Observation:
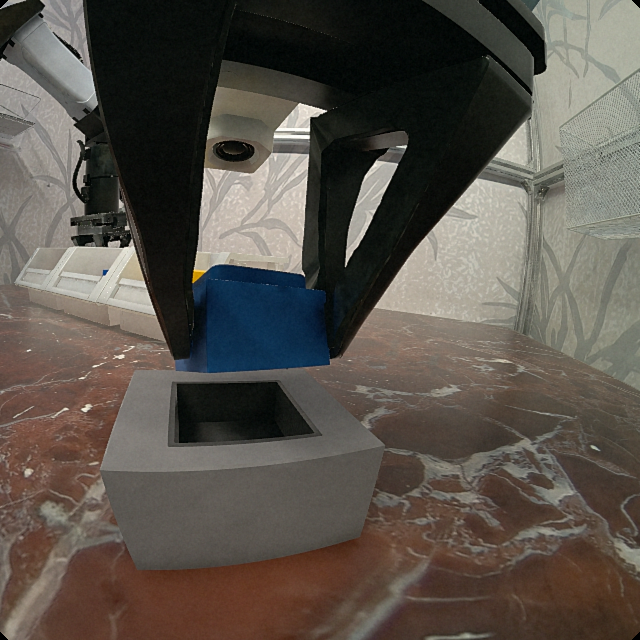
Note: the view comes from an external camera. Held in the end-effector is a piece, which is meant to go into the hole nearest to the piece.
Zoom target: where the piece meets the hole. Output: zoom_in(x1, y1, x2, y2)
zoom_in(80, 190, 360, 470)
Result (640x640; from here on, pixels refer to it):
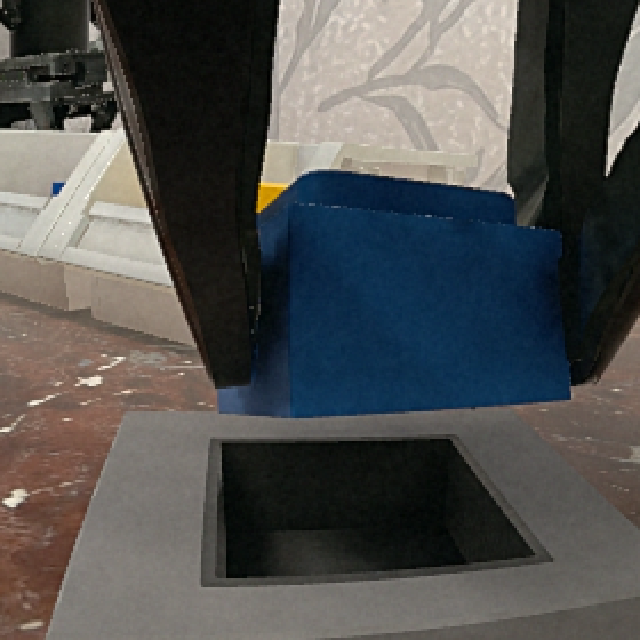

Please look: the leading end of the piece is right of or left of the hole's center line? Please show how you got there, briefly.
Lower end at x=379, y=409, hole at x=355, y=495
Gap along the axis ≈ 10.7 mm
Pushed straight in, it lands at x=376, y=491
Its miss has a component of 21.2 px right
Scale that way ≈ 8.22 px/mm
Offset = 21.2 / 8.22 = 2.6 mm
Answer: Right

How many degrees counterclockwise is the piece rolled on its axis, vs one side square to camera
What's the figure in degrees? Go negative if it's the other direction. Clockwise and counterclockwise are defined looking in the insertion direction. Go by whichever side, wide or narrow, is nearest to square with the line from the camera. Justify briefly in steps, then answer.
Across its lower end, its midline runs from x=247, y=415 to x=492, y=402
Square to the camera, that would run from x=245, y=414 to x=513, y=402
So it's rolled about 25° counterclockwise
Answer: 25

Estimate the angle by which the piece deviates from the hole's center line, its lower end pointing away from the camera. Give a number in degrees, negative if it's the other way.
-19

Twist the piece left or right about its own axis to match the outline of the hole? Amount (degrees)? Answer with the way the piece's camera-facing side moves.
Left, 15°

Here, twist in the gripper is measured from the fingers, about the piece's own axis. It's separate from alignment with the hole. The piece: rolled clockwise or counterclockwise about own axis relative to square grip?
Counterclockwise

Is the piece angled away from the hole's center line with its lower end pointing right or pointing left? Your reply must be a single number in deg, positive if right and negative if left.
6

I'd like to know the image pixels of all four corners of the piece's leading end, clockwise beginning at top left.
x=217, y=413, x=431, y=403, x=573, y=400, x=292, y=419

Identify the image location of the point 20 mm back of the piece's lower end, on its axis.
x=373, y=241

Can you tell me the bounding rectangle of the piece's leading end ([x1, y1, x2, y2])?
[217, 400, 573, 419]

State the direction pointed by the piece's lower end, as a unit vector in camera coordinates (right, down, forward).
[0.06, 0.99, -0.12]

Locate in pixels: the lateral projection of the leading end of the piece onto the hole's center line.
x=357, y=413
